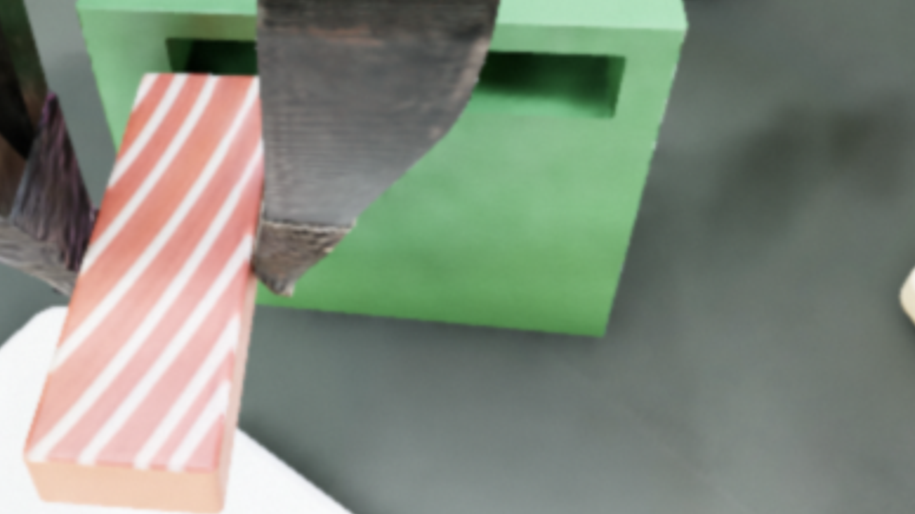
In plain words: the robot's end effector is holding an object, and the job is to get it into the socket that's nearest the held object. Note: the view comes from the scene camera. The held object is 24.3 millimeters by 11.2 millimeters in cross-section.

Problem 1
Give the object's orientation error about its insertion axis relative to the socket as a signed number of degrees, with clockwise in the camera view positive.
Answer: 2°
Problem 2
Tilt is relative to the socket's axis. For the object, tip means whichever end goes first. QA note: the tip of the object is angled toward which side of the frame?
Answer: Left
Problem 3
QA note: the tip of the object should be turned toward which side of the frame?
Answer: Right
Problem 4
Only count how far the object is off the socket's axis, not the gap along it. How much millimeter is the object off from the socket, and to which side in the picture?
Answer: 4.2 mm to the left
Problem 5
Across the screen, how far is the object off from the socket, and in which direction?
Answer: 4.2 mm to the left
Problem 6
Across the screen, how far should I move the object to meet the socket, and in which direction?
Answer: 4.2 mm to the right
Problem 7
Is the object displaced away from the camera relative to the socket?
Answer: Yes
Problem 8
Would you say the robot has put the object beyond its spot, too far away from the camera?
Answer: Yes
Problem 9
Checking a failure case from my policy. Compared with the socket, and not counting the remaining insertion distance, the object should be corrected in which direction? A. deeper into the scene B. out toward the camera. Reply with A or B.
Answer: B
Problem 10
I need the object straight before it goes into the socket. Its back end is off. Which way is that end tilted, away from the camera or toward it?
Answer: Toward the camera.
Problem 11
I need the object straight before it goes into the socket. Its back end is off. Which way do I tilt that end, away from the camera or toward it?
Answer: Away from the camera.
